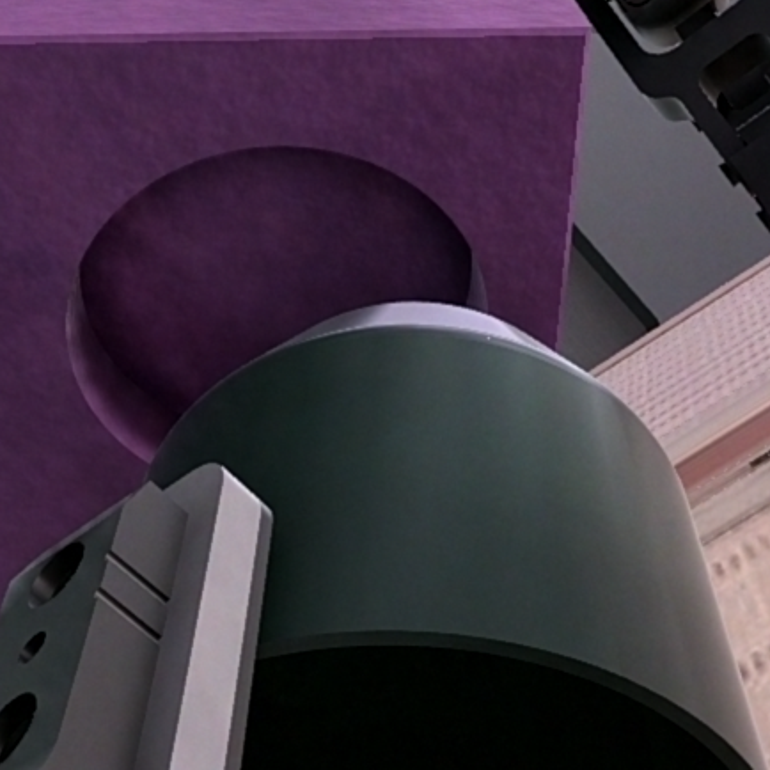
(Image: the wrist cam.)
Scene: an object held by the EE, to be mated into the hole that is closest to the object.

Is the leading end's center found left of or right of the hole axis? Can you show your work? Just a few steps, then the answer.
Leading end at [415, 442], hole at [280, 334]
Gap along the axis ≈ 30.1 mm
Pushed straight in, it lands at [395, 326]
Its miss has a component of 114.6 px right
Scale that way ≈ 6.08 px/mm
Offset = 114.6 / 6.08 = 18.8 mm
=> Right

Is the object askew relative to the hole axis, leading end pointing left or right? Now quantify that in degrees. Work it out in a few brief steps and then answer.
Leading end at [415, 442]
50 mm back along its center line: [406, 739]
If it were straight, that would be at [464, 729]
The difference has a component of 58.6 px left
At about 8.99 px/mm, that's 58.6 / 8.99 = 6.5 mm
Its rear end leans asin(6.5 / 50) = 7° that way, so its leading end points right
=> 7 deg right

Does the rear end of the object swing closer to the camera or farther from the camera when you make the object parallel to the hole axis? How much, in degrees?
1 deg closer
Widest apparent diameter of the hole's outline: 421 px
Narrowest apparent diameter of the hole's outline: 349 px
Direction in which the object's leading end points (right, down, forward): [0.03, -0.50, 0.87]
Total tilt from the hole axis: 8 deg
